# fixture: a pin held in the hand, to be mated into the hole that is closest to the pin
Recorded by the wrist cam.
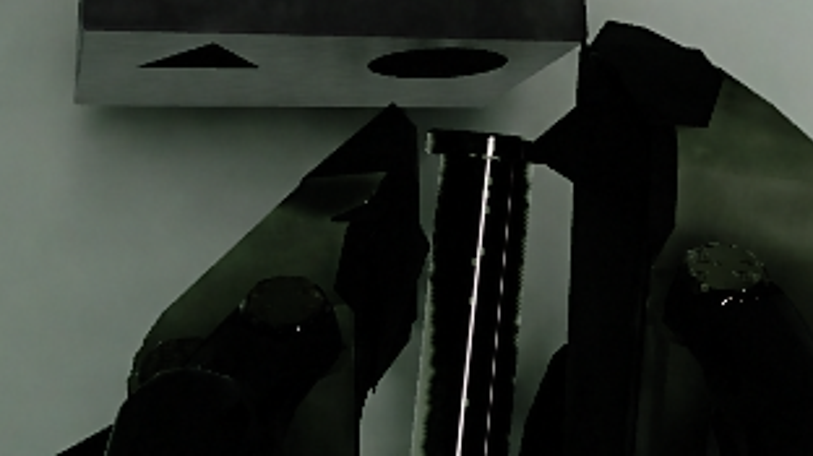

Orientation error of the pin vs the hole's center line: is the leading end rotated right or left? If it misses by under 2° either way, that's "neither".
right
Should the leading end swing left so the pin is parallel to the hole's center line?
yes
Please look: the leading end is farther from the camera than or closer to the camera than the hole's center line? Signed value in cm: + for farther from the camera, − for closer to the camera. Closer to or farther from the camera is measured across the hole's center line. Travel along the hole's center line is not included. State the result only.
-0.20
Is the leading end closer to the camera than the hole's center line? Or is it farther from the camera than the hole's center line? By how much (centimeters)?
closer, 0.20 cm
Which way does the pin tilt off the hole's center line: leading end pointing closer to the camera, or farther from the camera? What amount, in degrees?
closer, 8°
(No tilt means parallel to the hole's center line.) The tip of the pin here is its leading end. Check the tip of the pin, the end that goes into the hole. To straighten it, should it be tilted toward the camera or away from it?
Away from it
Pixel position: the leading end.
[489, 134]
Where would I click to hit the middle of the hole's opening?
[437, 63]
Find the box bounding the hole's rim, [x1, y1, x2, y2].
[368, 48, 507, 78]
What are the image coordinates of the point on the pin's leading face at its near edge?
[489, 133]
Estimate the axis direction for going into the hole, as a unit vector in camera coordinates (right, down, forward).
[-0.05, -0.94, 0.33]
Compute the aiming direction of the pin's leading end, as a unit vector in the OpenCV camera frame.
[0.09, -0.97, 0.20]
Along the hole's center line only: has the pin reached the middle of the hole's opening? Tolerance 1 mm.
no
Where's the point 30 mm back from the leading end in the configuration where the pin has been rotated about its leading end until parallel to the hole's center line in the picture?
[502, 385]
